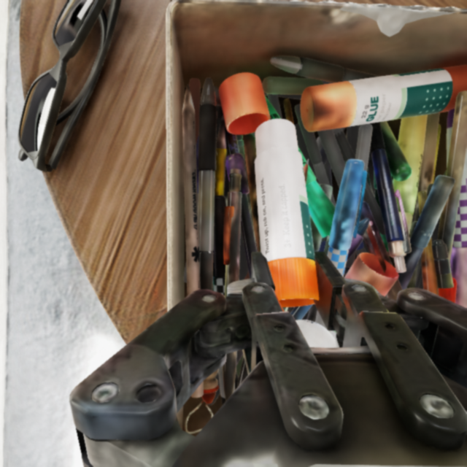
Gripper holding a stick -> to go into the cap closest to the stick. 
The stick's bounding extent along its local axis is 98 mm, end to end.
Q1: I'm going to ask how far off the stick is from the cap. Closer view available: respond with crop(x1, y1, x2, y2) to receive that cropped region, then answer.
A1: crop(150, 80, 350, 280)
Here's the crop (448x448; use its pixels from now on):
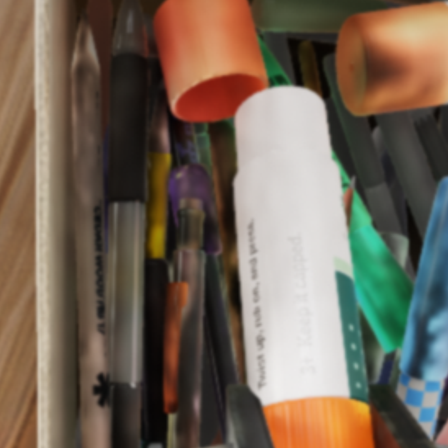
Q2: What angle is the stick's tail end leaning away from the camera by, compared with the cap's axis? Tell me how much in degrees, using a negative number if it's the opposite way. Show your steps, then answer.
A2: If it were straight, the stick would be seen about 67° from end-on
It's seen about 53° from end-on
Its tail end leans 67 - 53 = 14° closer to the camera, so its leading end points farther from the camera
Answer: -14
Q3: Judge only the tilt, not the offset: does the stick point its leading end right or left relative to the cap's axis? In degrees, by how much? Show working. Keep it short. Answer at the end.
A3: Leading end at [279, 116]
50 mm back along its center line: [297, 291]
If it were straight, that would be at [325, 301]
The difference has a component of 26.0 px left
At about 4.19 px/mm, that's 26.0 / 4.19 = 6.2 mm
Its tail end leans asin(6.2 / 50) = 7° that way, so its leading end points right
Answer: 7° right
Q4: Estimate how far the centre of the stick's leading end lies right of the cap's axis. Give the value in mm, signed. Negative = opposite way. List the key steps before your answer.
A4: Leading end at [279, 116], cap at [219, 98]
Gap along the axis ≈ 8.6 mm
Pushed straight in, it lands at [272, 86]
Its miss has a component of 53.9 px right
Scale that way ≈ 3.88 px/mm
Offset = 53.9 / 3.88 = 13.9 mm
Answer: 13.9
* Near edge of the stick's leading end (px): [275, 86]
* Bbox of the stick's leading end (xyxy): [234, 85, 325, 144]
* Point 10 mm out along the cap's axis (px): [228, 134]
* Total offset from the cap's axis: 14.0 mm
